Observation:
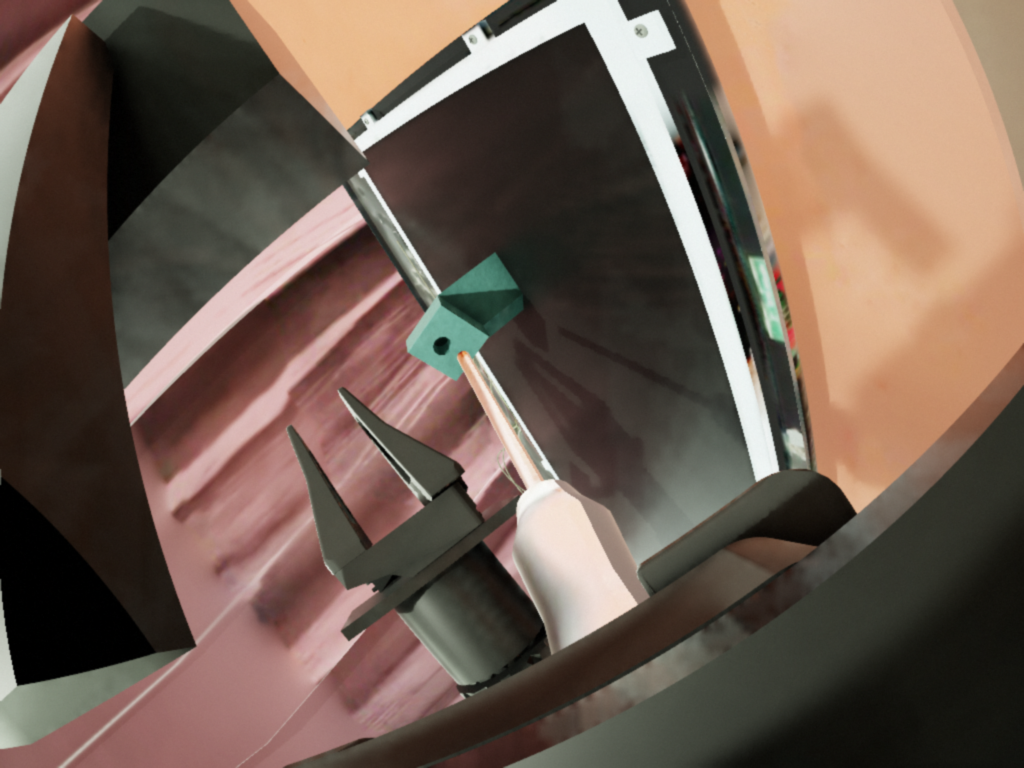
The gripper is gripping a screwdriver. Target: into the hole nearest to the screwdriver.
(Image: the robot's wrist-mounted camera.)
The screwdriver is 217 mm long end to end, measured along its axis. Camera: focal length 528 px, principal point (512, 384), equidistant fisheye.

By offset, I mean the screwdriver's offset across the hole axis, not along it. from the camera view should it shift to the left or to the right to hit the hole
to the left
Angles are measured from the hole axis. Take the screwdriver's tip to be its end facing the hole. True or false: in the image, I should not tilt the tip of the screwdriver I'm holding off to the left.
True
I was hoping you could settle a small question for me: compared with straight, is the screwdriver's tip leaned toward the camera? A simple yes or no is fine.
Yes
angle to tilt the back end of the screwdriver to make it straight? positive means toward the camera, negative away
+6°
